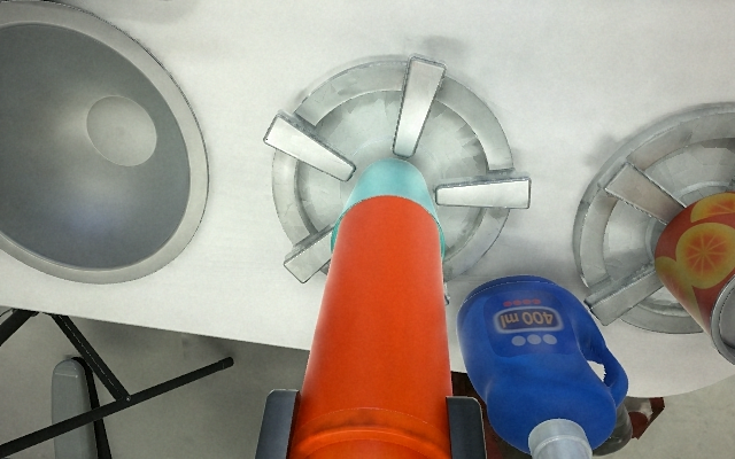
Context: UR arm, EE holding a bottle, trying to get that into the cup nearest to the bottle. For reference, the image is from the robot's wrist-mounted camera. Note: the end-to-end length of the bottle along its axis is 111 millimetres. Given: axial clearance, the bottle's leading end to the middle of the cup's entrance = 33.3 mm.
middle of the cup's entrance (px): [387, 248]
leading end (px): [388, 238]
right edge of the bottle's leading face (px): [439, 242]
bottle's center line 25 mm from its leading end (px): [384, 286]
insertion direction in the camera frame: [0.07, -0.42, 0.90]
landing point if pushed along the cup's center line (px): [390, 202]
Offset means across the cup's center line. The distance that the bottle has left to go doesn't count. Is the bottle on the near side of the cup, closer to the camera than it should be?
Yes
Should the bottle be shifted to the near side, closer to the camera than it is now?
No
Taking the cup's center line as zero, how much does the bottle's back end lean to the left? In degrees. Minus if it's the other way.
0
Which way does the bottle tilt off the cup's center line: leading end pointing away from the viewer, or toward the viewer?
toward
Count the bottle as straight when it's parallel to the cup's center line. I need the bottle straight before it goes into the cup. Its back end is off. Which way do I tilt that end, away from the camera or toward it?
Toward the camera.
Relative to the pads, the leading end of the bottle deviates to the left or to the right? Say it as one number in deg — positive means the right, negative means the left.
+1
